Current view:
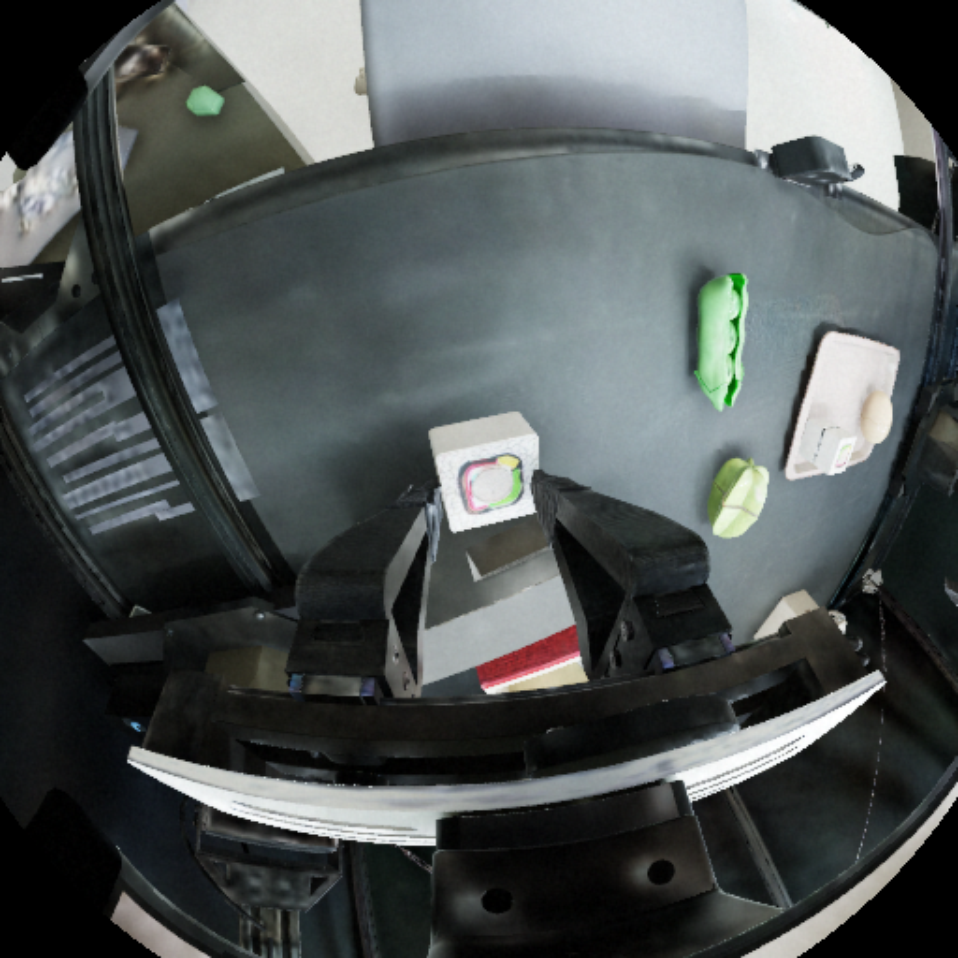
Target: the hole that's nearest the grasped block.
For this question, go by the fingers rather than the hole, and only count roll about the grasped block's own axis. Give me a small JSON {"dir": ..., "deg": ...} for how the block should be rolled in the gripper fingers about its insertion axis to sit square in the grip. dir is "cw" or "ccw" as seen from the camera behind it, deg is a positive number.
{"dir": "cw", "deg": 10}
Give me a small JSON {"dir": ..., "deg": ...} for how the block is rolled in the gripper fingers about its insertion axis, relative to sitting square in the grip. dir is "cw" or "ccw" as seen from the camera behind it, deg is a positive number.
{"dir": "ccw", "deg": 10}
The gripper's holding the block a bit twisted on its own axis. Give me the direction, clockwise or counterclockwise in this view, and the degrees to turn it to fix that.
Clockwise, 10°
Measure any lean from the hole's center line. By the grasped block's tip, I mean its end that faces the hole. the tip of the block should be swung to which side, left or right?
right
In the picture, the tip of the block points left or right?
left
